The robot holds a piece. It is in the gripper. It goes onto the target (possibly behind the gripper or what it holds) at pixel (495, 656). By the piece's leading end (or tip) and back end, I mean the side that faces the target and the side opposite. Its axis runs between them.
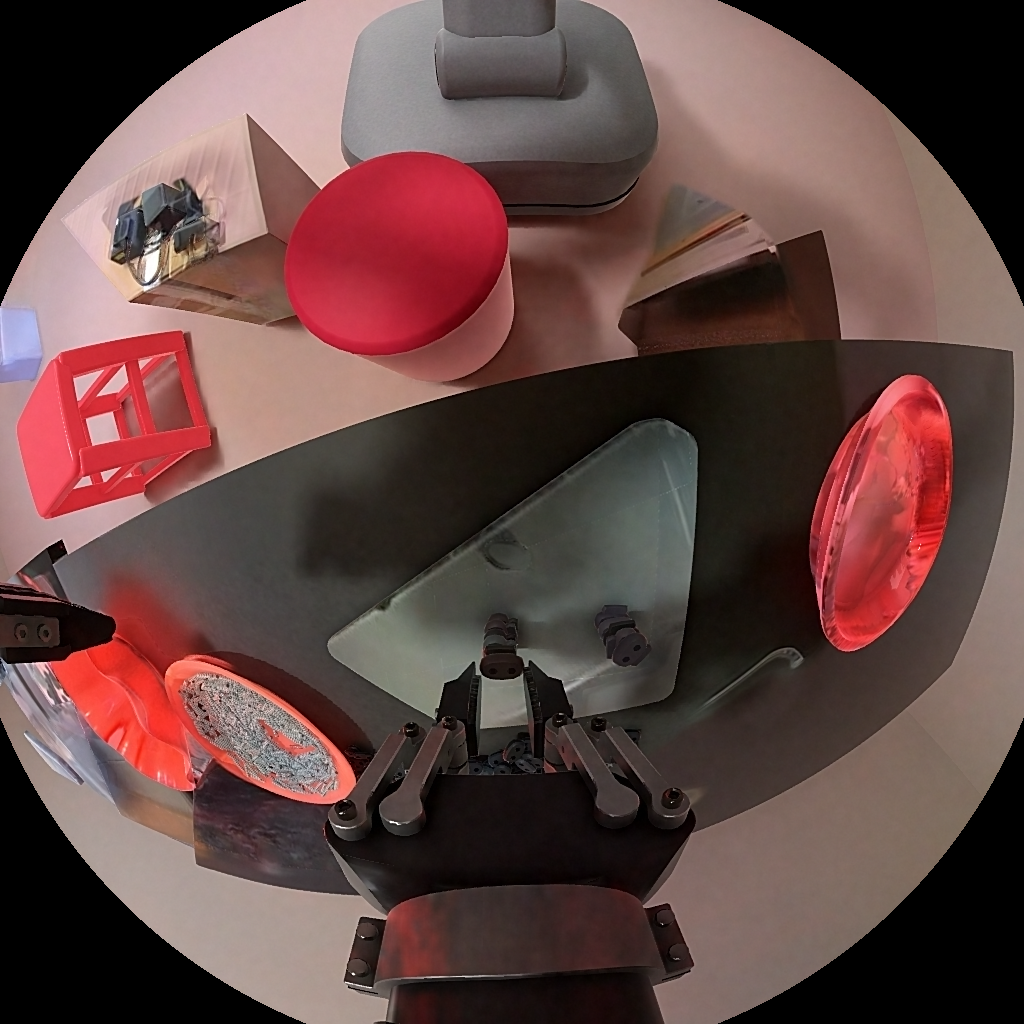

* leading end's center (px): (501, 661)
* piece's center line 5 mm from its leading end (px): (502, 668)
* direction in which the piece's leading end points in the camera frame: [-0.06, -0.31, 0.95]
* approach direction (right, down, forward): [-0.04, -0.32, 0.95]
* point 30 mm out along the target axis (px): (495, 696)
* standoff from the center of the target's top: 9.4 mm
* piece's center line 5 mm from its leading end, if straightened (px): (502, 668)
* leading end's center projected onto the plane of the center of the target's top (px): (501, 650)

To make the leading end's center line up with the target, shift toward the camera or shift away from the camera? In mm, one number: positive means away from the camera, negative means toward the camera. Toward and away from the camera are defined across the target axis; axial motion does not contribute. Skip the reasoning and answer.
4.5

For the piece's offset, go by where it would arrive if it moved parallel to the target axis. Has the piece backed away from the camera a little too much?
No
